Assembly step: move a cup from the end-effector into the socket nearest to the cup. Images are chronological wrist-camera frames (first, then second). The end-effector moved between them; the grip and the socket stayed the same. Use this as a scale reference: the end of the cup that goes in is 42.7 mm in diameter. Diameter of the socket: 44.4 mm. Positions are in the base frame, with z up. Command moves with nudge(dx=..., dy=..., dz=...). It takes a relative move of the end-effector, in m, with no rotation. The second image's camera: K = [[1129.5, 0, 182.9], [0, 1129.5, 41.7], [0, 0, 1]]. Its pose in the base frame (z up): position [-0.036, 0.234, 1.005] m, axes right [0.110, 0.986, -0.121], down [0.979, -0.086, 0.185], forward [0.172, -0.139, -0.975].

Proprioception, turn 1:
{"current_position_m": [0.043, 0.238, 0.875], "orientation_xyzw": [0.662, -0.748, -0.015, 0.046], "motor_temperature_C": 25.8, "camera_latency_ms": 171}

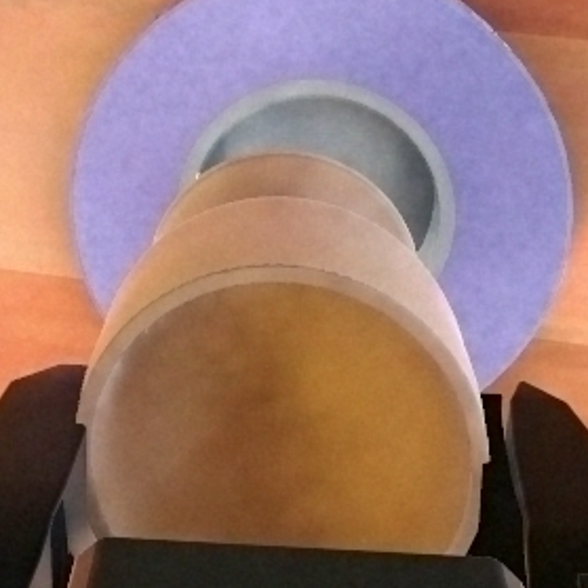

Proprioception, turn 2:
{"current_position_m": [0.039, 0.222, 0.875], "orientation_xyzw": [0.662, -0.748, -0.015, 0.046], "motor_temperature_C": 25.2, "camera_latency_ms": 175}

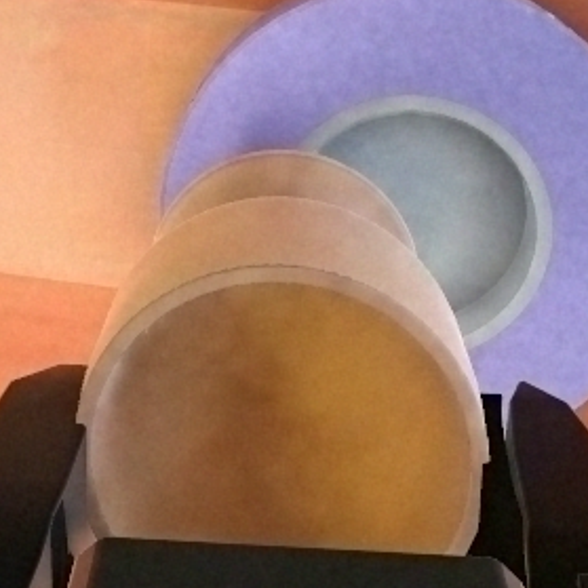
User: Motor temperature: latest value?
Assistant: 25.2 C
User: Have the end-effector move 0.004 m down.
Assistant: nudge(dx=0.000, dy=0.000, dz=-0.004)
